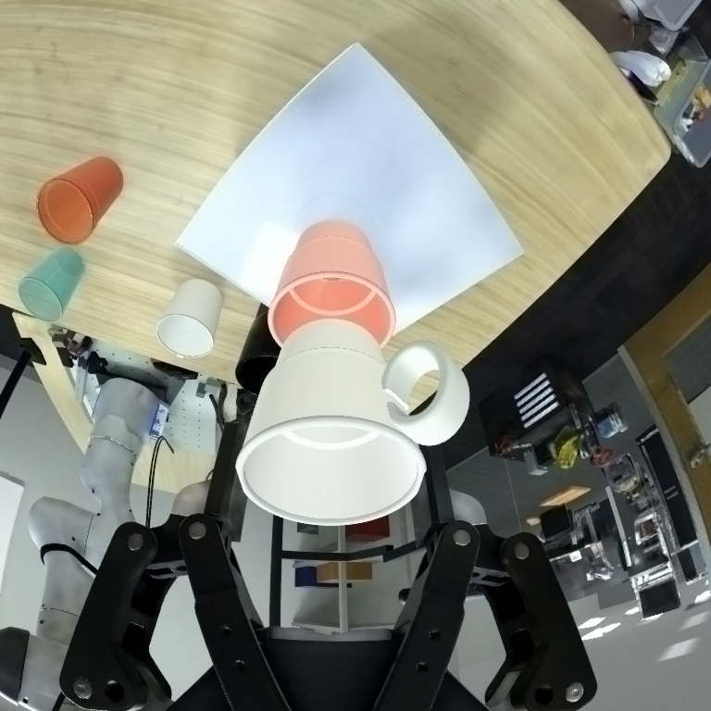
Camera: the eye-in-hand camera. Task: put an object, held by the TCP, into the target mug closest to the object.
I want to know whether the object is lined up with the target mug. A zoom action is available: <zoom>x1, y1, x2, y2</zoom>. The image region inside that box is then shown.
<zoom>100, 160, 480, 540</zoom>
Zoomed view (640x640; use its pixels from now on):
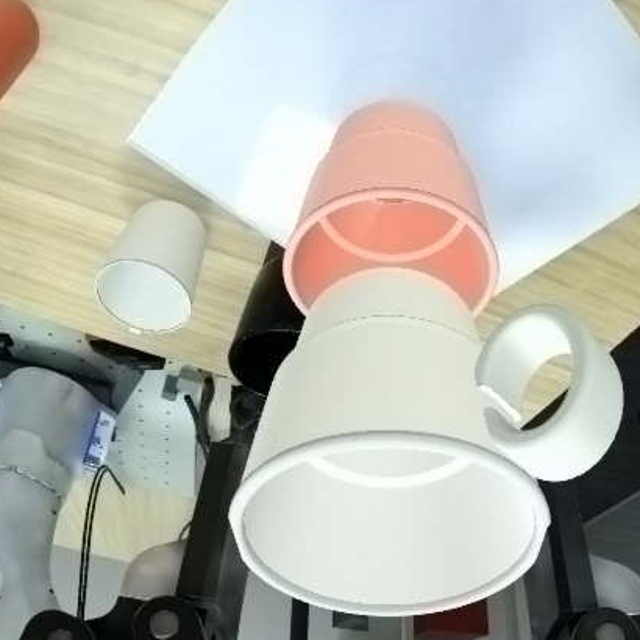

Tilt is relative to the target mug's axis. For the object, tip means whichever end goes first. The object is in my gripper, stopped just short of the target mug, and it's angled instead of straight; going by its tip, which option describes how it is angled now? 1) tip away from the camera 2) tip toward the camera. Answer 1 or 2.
1

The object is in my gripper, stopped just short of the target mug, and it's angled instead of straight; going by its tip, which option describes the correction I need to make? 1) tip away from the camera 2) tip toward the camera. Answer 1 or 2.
2

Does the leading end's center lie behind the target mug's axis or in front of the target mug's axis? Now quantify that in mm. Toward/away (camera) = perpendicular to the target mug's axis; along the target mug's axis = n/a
4.7 mm behind

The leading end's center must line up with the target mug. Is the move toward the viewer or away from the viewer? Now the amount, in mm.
4.7 mm toward

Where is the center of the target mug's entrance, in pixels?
(390, 279)

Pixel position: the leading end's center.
(389, 338)

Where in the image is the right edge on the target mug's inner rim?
(490, 281)

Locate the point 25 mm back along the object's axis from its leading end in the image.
(389, 401)

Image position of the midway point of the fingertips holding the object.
(391, 457)

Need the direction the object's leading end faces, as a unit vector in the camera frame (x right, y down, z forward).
[-0.05, -0.60, 0.80]

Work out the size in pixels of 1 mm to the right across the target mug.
3.5

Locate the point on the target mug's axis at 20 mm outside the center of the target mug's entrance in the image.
(389, 332)

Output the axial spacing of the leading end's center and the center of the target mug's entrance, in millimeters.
18.1

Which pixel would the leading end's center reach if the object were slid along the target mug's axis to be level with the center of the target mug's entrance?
(390, 290)
